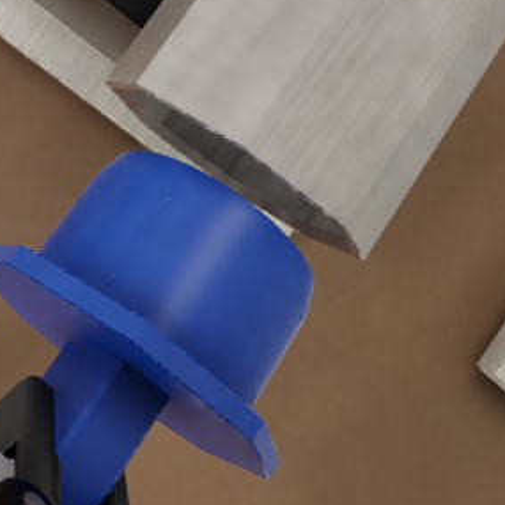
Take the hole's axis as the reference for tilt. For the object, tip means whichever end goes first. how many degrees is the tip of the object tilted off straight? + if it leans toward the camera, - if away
-14°
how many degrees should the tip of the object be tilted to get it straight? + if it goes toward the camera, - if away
+14°
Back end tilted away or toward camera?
toward
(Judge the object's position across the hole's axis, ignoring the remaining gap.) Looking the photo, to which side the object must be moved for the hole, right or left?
Left
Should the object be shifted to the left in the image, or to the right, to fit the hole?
It should be shifted to the left.
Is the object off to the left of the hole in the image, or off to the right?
It's off to the right.
